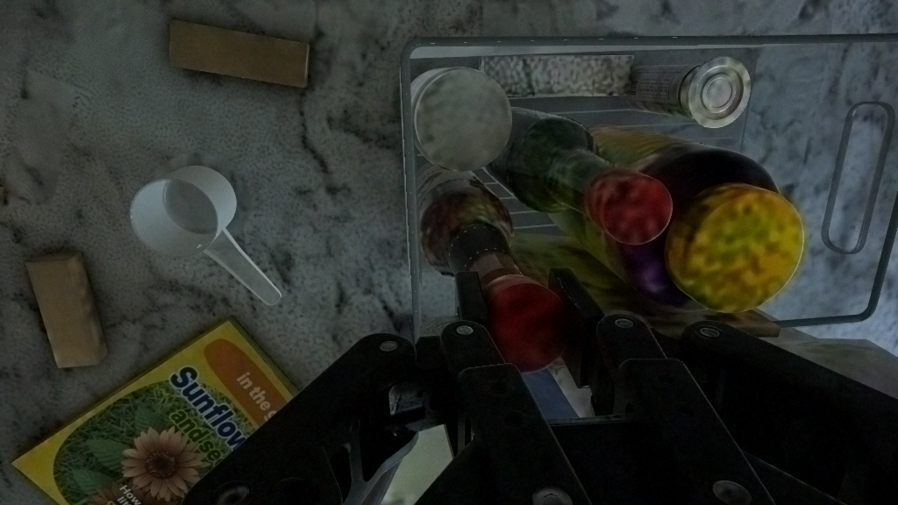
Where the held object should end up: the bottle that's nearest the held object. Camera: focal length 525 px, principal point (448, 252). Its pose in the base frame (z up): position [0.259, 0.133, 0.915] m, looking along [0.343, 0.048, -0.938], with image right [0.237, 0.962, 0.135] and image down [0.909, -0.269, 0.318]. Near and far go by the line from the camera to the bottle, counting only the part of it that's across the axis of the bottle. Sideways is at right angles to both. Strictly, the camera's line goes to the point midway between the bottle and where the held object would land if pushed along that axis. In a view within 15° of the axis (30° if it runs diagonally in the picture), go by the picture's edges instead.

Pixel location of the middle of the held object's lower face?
(513, 314)

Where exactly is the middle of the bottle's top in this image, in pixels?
(502, 295)

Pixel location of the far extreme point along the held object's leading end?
(533, 348)

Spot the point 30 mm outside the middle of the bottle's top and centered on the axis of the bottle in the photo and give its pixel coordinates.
(524, 333)

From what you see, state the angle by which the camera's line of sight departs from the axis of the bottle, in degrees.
27

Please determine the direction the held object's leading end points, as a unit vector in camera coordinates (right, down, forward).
[-0.06, -0.04, 1.00]

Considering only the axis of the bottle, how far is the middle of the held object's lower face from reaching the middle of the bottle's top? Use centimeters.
2.5 cm

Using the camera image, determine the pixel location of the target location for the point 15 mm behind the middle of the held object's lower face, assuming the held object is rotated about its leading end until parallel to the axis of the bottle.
(526, 336)

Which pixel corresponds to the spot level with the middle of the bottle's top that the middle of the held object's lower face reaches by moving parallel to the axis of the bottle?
(496, 285)

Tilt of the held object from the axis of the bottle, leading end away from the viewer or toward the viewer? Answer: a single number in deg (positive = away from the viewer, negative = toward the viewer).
16

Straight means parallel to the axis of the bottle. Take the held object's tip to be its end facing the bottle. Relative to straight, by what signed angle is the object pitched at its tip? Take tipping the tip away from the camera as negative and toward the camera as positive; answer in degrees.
-16°

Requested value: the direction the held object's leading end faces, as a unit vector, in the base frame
[0.29, 0.00, -0.96]

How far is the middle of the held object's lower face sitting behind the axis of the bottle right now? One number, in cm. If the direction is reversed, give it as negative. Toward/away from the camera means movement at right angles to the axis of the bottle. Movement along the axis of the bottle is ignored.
-0.5

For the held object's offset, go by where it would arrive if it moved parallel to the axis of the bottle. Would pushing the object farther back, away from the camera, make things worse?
No

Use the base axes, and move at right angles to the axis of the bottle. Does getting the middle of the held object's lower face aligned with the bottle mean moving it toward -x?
No

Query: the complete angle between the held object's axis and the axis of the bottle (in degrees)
17
